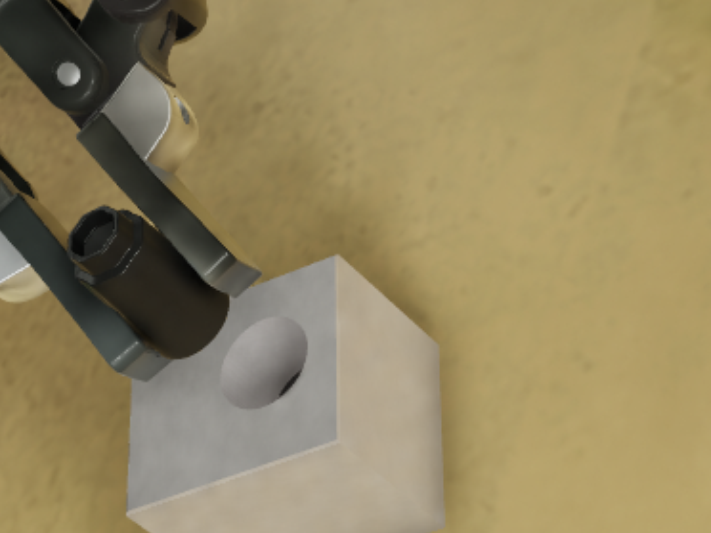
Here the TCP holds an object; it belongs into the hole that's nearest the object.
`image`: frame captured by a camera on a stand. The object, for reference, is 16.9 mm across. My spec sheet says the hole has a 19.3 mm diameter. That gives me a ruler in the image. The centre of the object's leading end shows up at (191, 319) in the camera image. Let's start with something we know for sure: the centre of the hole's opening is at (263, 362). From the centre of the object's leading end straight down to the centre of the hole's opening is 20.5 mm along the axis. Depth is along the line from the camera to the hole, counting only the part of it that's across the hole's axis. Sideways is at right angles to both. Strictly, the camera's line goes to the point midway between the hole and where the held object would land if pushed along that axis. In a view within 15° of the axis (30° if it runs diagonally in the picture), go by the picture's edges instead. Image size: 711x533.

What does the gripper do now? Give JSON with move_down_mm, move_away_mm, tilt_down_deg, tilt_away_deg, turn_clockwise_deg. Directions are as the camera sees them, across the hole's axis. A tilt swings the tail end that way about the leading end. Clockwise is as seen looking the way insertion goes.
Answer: {"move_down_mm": -2.2, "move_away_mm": -0.1, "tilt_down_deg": 1, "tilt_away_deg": -3, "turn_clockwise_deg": 0}
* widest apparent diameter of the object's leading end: 95 px
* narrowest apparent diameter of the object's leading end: 60 px
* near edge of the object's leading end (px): (215, 338)
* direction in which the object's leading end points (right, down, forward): [0.56, 0.50, 0.66]
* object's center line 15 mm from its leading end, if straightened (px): (142, 279)
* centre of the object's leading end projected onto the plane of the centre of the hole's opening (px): (256, 371)
